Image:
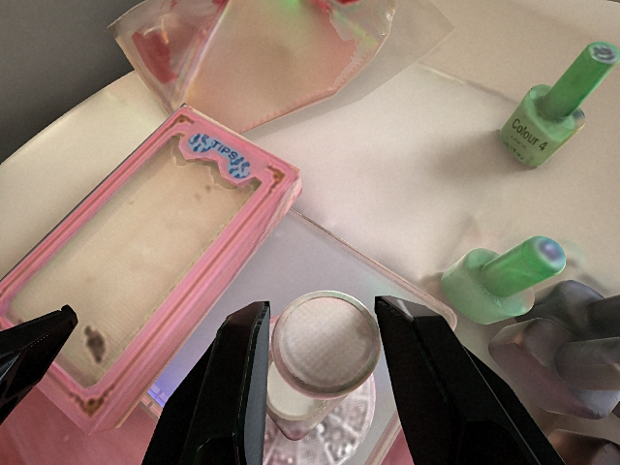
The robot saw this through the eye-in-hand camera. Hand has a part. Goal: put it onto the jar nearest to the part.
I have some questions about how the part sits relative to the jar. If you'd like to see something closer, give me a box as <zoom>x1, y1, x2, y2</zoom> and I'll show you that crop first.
<zoom>240, 250, 450, 460</zoom>
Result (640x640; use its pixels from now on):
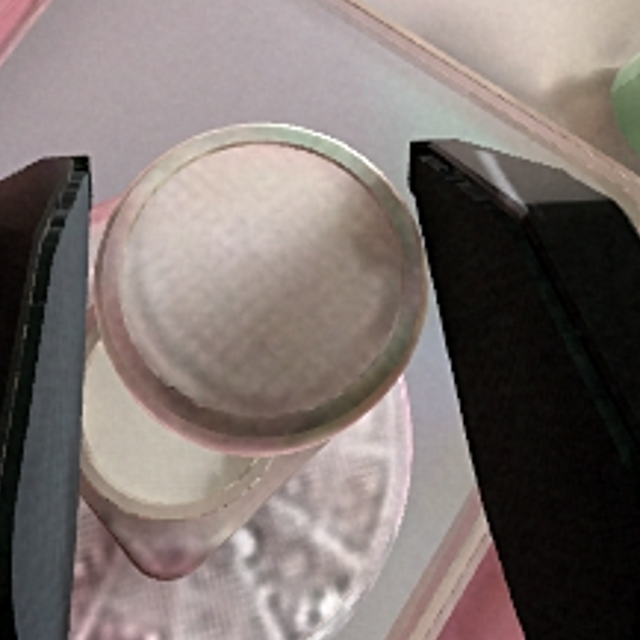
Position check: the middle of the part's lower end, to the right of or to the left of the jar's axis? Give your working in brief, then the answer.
Leading end at [259, 289], jar at [176, 397]
Gap along the axis ≈ 23.4 mm
Pushed straight on, it lands at [256, 306]
Its miss has a component of 80.1 px to the right
Scale that way ≈ 8.61 px/mm
Offset = 80.1 / 8.61 = 9.3 mm
=> right
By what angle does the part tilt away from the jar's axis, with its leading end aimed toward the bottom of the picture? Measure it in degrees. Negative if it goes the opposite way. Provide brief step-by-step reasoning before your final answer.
Leading end at [259, 289]
10 mm back along its center line: [265, 259]
If it were straight, that would be at [260, 280]
The difference has a component of 21.6 px toward the top of the picture
At about 11.68 px/mm, that's 21.6 / 11.68 = 1.8 mm
Its back end leans asin(1.8 / 10) = 10° that way, so its leading end points toward the bottom of the picture
=> 10
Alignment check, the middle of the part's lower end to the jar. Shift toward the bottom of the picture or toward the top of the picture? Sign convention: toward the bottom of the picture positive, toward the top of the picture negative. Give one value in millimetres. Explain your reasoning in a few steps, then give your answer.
Leading end at [259, 289], jar at [176, 397]
Gap along the axis ≈ 23.4 mm
Pushed straight on, it lands at [256, 306]
Its miss has a component of 91.3 px toward the top of the picture
Scale that way ≈ 9.21 px/mm
Offset = 91.3 / 9.21 = 9.9 mm
=> 9.9
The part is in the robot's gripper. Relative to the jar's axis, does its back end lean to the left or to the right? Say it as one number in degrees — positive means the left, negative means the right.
-2
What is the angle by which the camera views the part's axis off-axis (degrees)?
16
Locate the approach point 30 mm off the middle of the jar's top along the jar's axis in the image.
[156, 401]
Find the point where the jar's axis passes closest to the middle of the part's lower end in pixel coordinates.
[162, 400]
